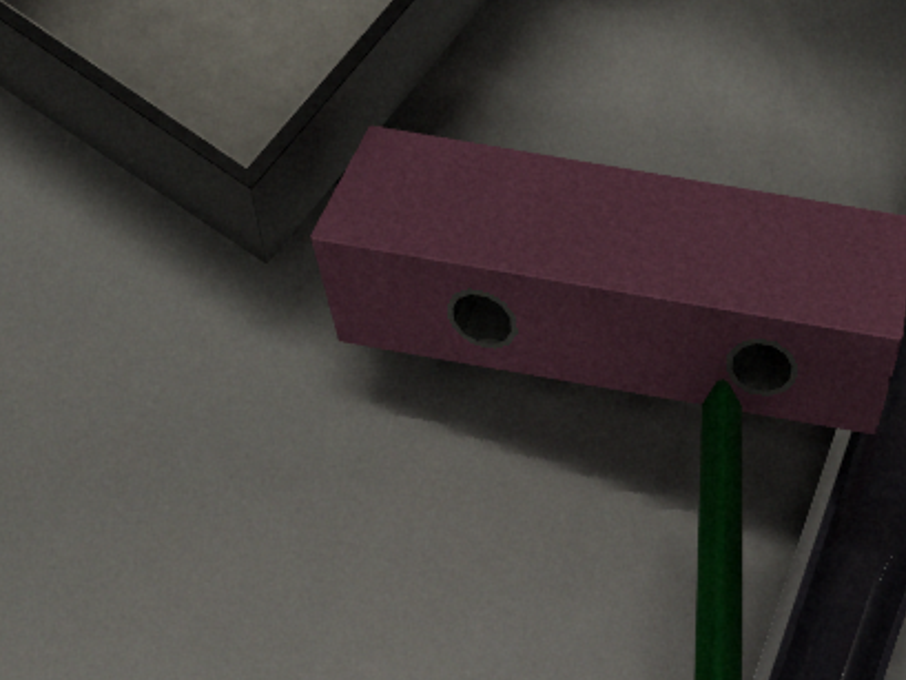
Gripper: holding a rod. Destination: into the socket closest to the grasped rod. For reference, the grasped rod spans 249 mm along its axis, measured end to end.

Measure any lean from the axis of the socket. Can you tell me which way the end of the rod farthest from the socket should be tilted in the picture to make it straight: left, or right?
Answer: Left

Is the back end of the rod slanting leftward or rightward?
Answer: It slants rightward.

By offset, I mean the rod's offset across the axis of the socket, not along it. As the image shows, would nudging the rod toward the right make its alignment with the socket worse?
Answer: No

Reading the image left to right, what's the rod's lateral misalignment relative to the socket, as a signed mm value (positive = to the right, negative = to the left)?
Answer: -8.0 mm
